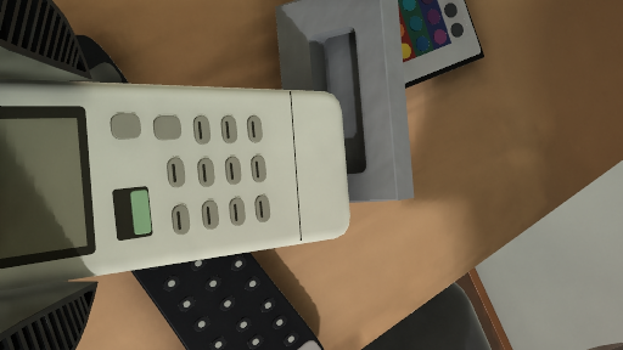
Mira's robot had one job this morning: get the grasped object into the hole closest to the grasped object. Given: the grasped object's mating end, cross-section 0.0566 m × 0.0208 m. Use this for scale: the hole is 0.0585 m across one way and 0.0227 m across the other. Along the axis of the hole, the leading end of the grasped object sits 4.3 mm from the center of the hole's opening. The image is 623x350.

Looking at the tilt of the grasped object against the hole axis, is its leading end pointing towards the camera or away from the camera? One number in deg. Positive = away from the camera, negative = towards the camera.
-13
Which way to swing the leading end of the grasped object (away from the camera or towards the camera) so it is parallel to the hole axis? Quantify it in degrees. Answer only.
away, 13 degrees
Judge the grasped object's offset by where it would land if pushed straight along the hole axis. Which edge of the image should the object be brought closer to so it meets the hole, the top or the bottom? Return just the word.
top
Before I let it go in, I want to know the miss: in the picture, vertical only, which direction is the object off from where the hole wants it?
Down
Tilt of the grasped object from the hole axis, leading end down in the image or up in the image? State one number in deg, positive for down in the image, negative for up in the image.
-1
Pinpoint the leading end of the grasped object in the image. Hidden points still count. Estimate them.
(331, 164)
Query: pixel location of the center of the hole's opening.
(337, 102)
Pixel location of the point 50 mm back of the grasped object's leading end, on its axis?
(225, 171)
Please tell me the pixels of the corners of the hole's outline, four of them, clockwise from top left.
(308, 35), (354, 24), (367, 172), (320, 176)
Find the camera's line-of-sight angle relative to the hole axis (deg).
34 degrees
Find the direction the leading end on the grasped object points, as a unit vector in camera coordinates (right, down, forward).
[0.76, -0.06, 0.64]
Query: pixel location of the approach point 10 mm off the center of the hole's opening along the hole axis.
(322, 101)
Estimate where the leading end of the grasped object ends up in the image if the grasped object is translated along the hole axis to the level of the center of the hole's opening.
(337, 164)
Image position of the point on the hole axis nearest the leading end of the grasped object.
(331, 102)
